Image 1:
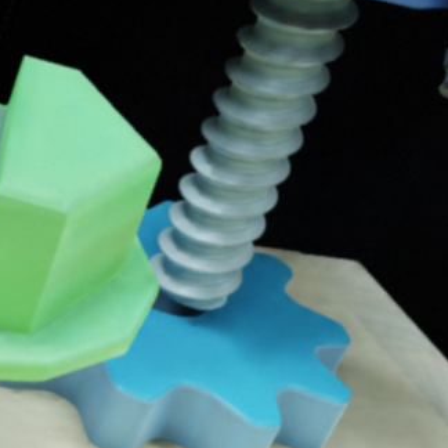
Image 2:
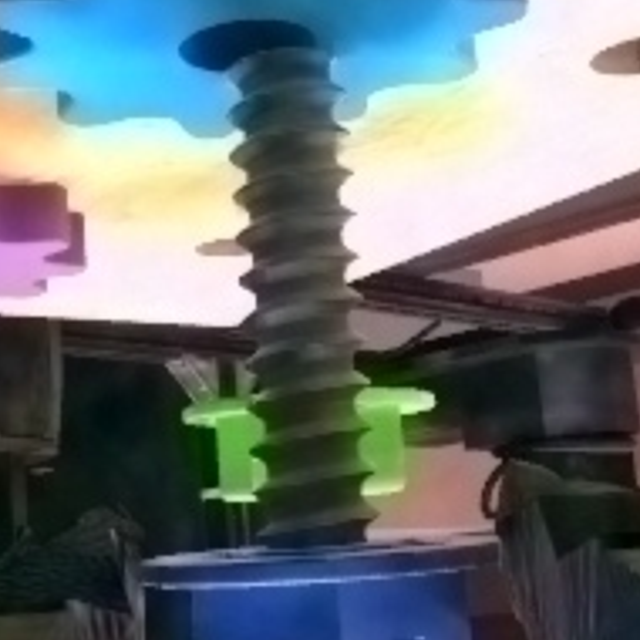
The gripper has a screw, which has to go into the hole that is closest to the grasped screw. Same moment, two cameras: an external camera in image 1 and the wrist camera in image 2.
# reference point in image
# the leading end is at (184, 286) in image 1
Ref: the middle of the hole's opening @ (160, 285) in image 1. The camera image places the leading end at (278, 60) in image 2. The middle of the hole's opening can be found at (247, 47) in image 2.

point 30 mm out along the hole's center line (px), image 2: (273, 349)
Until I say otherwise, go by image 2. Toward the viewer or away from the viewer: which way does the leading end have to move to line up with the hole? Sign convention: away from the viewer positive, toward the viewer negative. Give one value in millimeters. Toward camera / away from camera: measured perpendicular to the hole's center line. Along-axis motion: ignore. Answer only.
0
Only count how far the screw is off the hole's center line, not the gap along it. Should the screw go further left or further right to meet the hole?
left
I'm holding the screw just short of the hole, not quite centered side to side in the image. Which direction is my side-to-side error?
Rightward.
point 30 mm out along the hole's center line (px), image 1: (257, 75)
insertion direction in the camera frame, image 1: [-0.31, 0.81, 0.49]
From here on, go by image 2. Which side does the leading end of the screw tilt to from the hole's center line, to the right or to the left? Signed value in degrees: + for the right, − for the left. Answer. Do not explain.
1
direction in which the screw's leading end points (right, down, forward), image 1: [-0.25, 0.80, 0.55]
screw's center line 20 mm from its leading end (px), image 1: (240, 151)
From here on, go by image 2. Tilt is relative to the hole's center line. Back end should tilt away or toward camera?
toward
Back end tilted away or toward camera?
away
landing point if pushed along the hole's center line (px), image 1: (179, 297)
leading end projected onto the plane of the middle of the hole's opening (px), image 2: (277, 44)
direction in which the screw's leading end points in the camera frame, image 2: [-0.07, -0.99, 0.15]
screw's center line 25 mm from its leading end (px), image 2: (297, 315)
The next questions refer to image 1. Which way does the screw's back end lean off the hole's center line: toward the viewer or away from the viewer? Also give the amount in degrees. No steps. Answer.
toward, 4°
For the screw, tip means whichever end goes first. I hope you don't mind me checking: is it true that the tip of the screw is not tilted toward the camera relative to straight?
Yes
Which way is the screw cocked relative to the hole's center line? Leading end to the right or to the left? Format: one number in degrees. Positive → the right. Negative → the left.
2
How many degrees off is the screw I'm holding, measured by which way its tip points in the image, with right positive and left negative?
2°
